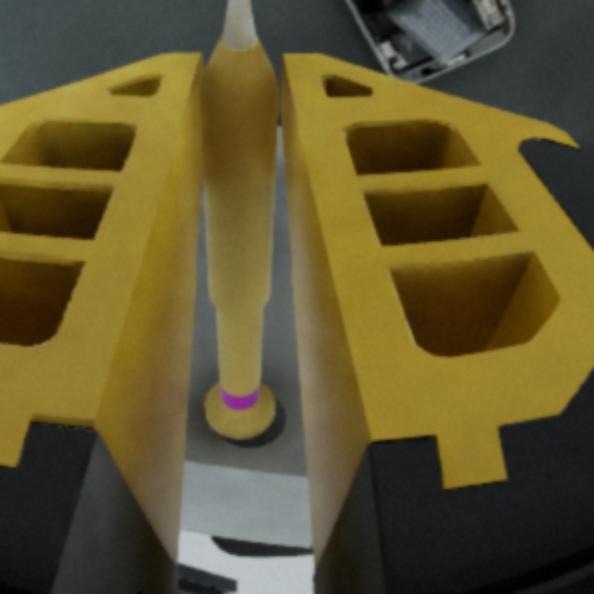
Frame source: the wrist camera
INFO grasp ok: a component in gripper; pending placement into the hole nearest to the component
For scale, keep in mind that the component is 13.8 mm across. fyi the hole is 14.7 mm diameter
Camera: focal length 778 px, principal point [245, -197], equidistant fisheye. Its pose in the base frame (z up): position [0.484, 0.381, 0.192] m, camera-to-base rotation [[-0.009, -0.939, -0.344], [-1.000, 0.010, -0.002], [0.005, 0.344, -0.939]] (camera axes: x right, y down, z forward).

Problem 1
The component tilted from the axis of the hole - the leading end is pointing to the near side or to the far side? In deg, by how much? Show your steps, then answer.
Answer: If it were straight, the component would be seen about 25° from end-on
It's seen about 24° from end-on
Its back end leans 25 - 24 = 1° to the near side, so its leading end points to the far side
=> far side, 1 deg
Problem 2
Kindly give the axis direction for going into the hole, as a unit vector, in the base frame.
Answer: [-1.00, 0.00, 0.00]
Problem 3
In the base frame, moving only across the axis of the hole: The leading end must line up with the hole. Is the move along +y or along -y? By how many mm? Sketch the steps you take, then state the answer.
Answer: Move right ≈ 1.9 mm, along [0.00, -1.00, -0.02]
Move to the far side ≈ -0.2 mm, along [0.00, 0.02, -1.00]
y: 1.9 × -1.0 + -0.2 × 0.02 = -1.9 mm
=> -y, 1.9 mm
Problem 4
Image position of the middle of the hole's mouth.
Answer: [249, 417]
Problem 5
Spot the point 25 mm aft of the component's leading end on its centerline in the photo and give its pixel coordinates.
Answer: [239, 359]
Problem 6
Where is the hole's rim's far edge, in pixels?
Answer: [248, 388]
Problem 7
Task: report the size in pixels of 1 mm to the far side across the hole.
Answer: 4.0
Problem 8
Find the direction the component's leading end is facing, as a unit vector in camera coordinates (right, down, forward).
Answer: [0.00, 0.93, 0.36]
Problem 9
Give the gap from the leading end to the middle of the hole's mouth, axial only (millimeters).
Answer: 2.9 mm
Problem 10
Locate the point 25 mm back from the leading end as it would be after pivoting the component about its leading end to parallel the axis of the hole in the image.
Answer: [238, 357]
